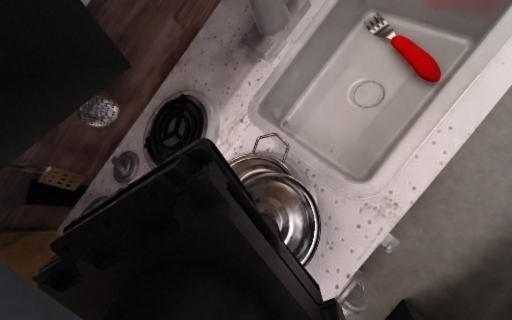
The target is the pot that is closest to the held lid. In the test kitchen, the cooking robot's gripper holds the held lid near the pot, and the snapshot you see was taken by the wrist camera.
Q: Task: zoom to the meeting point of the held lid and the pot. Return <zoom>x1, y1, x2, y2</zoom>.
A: <zoom>130, 20, 430, 320</zoom>
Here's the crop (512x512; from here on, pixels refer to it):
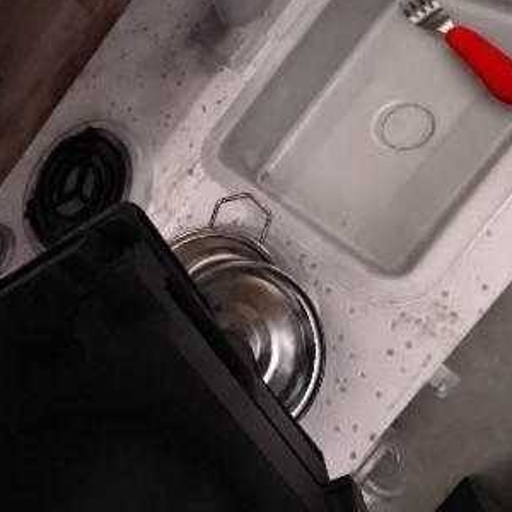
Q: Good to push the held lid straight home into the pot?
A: Not yet. Shift the held lid 14.9 mm up in the image and 21.2 mm away from the camera. Then push it straight in.
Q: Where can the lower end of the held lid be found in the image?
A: [234, 346]
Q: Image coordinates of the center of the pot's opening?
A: [202, 314]
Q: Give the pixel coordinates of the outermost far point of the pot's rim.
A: [130, 309]
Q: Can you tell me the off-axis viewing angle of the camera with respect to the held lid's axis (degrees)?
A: 21°
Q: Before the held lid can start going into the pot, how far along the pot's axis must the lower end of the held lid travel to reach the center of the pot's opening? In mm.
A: 3.2 mm
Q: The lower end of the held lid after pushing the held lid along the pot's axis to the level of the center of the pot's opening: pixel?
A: [236, 346]
